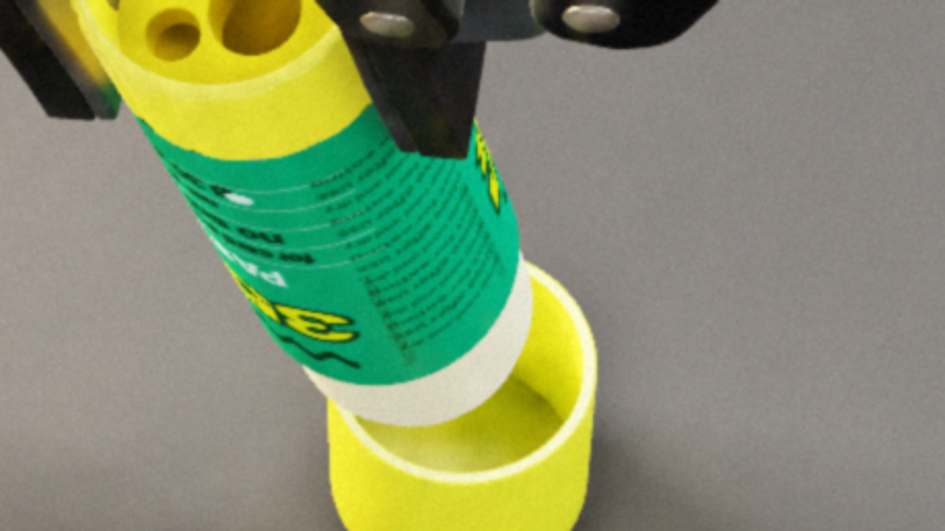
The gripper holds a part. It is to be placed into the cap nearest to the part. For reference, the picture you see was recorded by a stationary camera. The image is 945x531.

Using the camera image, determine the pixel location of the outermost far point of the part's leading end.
[416, 216]
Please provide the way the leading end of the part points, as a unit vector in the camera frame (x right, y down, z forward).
[0.17, 0.30, 0.94]
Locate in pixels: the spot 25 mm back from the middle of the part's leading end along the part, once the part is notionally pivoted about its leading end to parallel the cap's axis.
[418, 210]
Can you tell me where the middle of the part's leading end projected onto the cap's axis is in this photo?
[462, 316]
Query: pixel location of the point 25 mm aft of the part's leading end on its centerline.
[380, 249]
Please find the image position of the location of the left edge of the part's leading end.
[308, 326]
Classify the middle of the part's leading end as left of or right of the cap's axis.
left
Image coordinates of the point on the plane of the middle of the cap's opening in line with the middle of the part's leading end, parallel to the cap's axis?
[418, 369]
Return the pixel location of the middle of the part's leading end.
[418, 322]
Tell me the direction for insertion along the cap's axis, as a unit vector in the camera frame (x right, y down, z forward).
[0.00, 0.47, 0.88]
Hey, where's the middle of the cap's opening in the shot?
[461, 364]
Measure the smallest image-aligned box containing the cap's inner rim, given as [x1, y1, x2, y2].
[339, 257, 582, 472]
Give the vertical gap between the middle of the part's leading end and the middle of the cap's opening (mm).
11
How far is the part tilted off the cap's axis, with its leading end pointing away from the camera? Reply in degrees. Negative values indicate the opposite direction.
10.3
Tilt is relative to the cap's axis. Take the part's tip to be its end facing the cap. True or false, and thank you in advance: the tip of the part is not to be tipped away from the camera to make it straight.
True
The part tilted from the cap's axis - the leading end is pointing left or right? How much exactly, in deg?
9.4 degrees right
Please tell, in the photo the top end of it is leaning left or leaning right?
left
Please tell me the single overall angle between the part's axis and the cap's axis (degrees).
13.9
